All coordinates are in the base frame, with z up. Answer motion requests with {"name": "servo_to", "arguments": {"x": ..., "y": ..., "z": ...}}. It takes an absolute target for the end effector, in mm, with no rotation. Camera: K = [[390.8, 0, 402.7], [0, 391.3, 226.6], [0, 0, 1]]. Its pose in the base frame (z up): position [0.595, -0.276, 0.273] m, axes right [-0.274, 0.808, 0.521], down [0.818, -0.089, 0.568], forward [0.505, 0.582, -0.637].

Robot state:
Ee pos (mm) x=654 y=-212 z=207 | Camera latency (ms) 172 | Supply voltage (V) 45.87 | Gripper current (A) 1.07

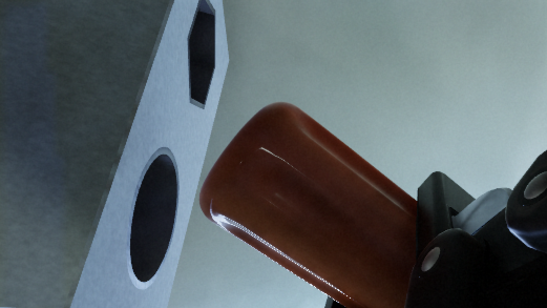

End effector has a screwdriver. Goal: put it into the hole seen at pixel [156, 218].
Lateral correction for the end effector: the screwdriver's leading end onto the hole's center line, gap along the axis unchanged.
{"name": "servo_to", "arguments": {"x": 680, "y": -209, "z": 200}}
